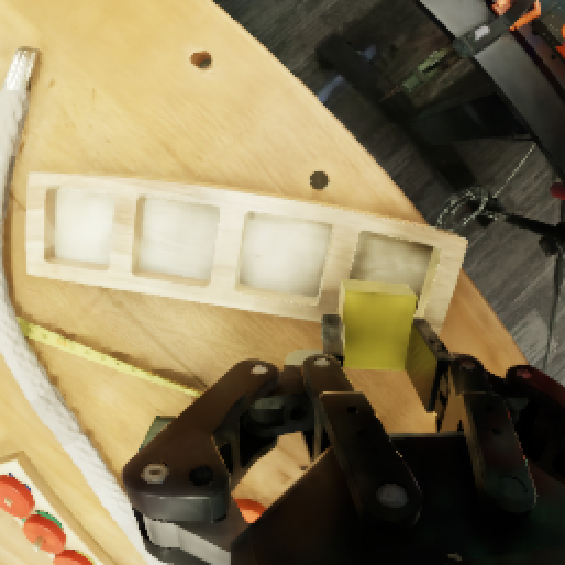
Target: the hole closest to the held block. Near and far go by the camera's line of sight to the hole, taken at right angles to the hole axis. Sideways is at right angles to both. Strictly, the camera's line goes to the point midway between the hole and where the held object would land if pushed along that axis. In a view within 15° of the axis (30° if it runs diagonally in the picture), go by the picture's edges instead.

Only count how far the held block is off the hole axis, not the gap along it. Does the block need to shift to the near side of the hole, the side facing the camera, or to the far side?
near
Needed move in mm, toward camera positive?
4 mm
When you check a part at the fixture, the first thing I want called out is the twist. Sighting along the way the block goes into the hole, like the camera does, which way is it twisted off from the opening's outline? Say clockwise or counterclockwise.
counterclockwise
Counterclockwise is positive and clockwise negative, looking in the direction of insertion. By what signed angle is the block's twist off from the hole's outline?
+6.6°
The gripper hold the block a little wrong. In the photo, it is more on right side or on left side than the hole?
Left side
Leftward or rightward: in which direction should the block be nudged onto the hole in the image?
Rightward
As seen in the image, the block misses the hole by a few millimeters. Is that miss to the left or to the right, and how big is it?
To the left, 17 mm
